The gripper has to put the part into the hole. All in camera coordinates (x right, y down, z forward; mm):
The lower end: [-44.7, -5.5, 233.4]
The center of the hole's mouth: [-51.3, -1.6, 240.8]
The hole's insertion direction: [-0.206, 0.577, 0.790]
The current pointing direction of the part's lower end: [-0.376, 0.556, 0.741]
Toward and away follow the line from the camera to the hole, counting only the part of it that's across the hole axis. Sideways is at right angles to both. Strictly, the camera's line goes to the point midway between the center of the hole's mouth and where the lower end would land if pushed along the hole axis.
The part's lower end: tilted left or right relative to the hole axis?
Left
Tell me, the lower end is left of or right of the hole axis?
Right
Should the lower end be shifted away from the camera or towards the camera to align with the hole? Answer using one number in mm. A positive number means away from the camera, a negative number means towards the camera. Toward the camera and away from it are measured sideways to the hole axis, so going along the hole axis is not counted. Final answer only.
+1.5
